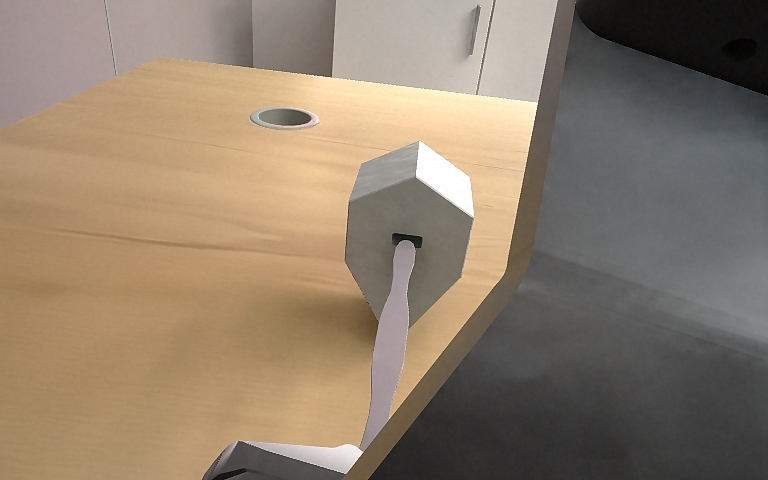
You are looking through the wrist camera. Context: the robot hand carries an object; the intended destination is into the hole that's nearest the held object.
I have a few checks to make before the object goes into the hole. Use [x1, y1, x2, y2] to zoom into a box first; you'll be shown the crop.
[350, 190, 450, 290]
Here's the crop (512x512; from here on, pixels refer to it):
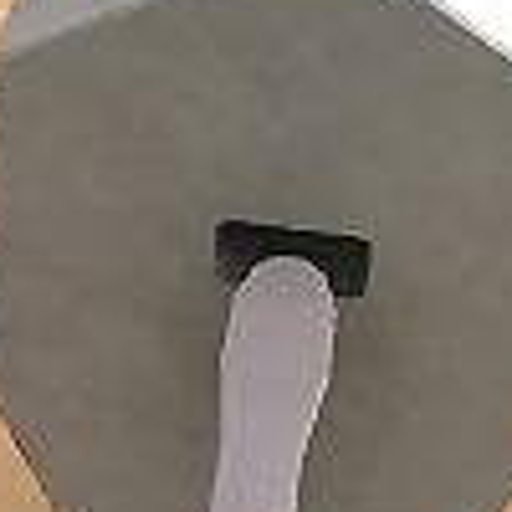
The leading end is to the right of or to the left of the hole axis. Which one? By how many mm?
0.0 mm
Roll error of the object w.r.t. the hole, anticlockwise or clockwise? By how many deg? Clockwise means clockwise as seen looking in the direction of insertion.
0.9° anticlockwise
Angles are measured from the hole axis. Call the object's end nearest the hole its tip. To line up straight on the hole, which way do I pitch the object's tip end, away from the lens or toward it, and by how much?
Away from the lens, 1.5°
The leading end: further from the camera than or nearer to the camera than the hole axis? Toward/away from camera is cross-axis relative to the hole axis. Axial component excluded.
nearer
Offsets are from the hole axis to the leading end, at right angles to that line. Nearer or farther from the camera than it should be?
nearer
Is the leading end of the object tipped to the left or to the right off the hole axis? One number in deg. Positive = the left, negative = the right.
-1.4
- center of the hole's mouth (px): [290, 260]
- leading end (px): [291, 259]
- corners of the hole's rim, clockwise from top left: [215, 218], [375, 239], [365, 301], [207, 280]
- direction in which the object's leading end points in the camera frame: [0.12, -0.52, 0.84]
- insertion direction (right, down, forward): [0.09, -0.50, 0.86]
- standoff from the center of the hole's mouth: 6.4 mm
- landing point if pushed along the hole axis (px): [295, 218]
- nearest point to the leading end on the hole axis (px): [286, 301]
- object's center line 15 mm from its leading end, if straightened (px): [279, 363]
